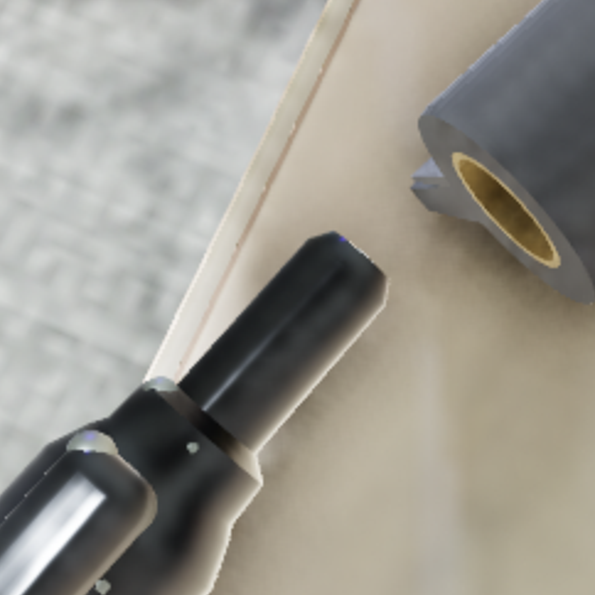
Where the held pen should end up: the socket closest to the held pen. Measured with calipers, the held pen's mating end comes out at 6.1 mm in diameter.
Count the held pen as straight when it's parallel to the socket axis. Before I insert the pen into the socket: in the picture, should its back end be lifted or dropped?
Lifted
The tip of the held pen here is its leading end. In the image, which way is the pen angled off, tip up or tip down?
Tip up
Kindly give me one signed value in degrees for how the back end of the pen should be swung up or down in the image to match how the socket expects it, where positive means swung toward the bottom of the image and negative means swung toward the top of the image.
-6°
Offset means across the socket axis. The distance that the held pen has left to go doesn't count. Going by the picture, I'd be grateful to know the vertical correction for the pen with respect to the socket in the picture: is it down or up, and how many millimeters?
Down, 3.9 mm
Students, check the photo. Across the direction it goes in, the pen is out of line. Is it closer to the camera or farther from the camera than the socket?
Closer
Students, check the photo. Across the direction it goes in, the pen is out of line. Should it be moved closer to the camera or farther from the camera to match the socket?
Farther
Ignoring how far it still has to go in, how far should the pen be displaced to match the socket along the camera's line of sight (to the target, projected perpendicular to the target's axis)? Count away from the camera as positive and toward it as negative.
+2.2 mm
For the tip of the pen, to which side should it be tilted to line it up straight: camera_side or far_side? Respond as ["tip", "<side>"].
["tip", "far_side"]
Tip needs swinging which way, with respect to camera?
Away from the camera.
